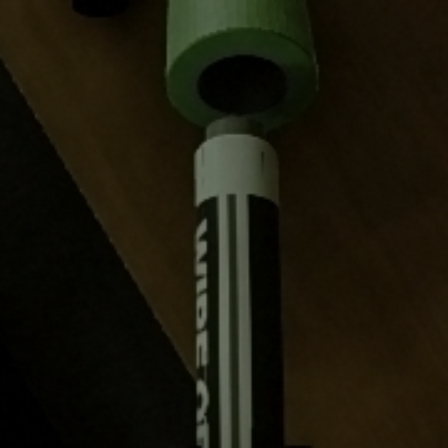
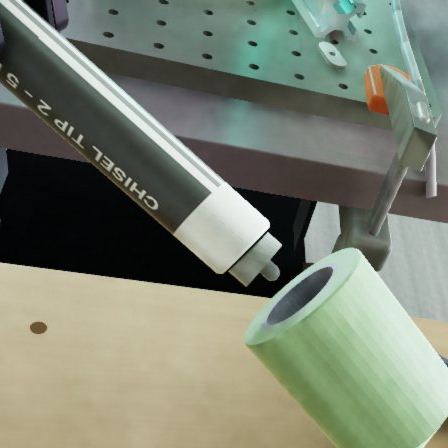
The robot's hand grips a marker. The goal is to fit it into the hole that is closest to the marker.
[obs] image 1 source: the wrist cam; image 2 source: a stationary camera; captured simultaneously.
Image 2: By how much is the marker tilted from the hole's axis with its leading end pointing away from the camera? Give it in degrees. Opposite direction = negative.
-9
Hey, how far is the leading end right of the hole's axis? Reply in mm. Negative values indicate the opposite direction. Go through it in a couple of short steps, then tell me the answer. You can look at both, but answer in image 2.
Leading end at (277, 278), hole at (299, 295)
Gap along the axis ≈ 5.6 mm
Pushed straight in, it lands at (292, 296)
Its miss has a component of 6.1 px left
Scale that way ≈ 4.24 px/mm
Offset = 6.1 / 4.24 = 1.4 mm
Answer: -1.4
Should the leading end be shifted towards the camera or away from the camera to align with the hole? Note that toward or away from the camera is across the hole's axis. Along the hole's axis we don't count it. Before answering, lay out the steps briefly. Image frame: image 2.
Image 2: leading end at (277, 278), hole at (299, 295)
Image 1: leading end at (235, 114), hole at (242, 86)
Let g be the gap along the axis, d the offset away from image 2's camera, and s the offset to the right in image 2
s ≈ -1.4 mm
In image 2 it looks 6.4 mm out along the axis: 0.97 g + 0.25 d = 6.4
In image 1 it looks -2.1 mm across the axis (right is positive): -0.77 d - 0.63 s = -2.1
Solving: g = 5.6 mm, d = 3.9 mm
Answer: Towards
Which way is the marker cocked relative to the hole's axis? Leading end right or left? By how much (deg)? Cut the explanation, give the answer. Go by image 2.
Right, 9°
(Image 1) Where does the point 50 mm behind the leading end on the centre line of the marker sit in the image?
(239, 330)
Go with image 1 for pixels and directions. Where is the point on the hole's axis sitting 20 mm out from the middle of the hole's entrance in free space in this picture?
(246, 152)
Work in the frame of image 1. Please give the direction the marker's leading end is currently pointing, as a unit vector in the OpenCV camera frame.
[0.00, -0.99, 0.15]
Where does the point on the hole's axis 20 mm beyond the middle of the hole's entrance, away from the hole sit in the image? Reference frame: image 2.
(244, 228)
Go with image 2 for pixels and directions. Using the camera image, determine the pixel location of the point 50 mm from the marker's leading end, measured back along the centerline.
(111, 127)
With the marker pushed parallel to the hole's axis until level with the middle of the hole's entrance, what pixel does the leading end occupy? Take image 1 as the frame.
(234, 97)
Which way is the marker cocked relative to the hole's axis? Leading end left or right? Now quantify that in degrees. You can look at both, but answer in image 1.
Right, 2°
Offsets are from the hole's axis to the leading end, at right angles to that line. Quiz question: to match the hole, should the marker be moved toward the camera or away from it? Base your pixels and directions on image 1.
Toward it
